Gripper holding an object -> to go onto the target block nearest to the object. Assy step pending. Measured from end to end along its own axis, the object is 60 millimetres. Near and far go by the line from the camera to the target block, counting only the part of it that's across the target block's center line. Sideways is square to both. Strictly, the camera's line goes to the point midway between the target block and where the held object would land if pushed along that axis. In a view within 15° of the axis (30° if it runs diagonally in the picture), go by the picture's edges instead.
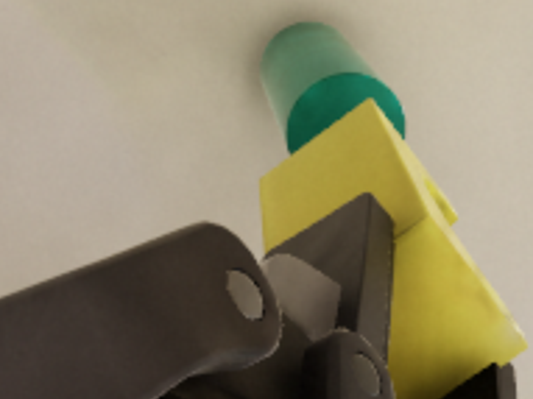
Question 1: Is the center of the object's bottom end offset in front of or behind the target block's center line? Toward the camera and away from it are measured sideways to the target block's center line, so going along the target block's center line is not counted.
behind
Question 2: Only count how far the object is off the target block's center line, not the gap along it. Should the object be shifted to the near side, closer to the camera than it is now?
Yes
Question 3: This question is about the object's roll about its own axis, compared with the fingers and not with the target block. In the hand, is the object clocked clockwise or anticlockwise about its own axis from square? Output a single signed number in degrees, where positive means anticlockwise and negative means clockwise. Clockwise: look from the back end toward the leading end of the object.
-1
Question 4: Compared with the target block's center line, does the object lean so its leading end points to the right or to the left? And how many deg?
4° right
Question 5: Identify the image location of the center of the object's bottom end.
x=354, y=190
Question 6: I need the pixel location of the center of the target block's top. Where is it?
x=347, y=132
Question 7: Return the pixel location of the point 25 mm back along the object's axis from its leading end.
x=371, y=240
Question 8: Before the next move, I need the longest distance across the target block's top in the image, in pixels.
123
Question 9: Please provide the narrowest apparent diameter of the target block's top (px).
113
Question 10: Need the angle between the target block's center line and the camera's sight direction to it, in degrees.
21
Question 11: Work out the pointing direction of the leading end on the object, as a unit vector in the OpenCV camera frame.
[-0.07, -0.35, 0.93]
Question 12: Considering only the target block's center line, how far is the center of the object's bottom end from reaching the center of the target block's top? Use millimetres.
21.1 mm
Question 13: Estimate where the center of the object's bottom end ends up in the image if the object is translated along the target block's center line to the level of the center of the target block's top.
x=337, y=157
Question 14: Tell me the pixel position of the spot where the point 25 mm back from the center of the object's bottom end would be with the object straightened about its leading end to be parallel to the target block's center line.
x=380, y=239
